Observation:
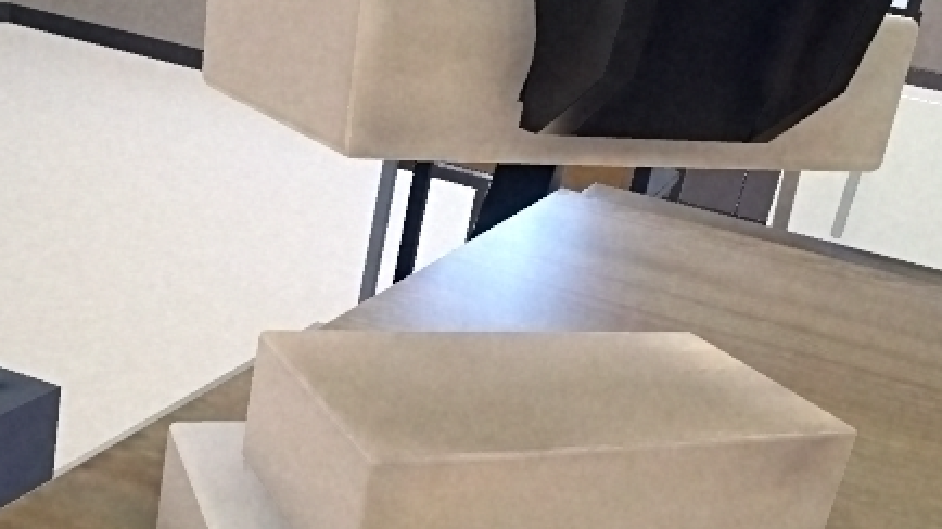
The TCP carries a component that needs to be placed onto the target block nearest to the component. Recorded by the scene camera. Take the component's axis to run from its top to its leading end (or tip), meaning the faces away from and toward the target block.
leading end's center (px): (553,131)
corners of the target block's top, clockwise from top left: (255,327), (689,329), (864,430), (372,461)
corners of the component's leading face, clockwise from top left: (199,84), (684,113), (885,175), (333,162)
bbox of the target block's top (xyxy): [255, 327, 864, 461]
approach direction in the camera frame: [-0.19, 0.93, 0.31]
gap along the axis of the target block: 26.1 mm
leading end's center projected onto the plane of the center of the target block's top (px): (497,378)
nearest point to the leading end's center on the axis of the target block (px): (625,141)
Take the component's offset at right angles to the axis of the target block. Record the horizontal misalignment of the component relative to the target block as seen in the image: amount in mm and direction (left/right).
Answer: 7.1 mm left
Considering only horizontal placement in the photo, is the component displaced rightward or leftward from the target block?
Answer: It's displaced leftward.
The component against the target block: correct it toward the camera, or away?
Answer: away
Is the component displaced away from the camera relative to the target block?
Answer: No
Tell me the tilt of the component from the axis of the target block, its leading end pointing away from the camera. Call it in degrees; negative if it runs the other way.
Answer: 1
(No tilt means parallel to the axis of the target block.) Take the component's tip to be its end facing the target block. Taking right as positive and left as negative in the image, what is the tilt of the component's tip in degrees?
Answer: 3°
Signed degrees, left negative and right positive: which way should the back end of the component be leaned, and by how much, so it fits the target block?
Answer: +3°
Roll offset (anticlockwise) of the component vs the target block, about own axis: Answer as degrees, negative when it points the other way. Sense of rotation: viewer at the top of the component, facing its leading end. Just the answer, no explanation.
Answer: 2
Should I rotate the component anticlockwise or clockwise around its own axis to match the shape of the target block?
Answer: clockwise
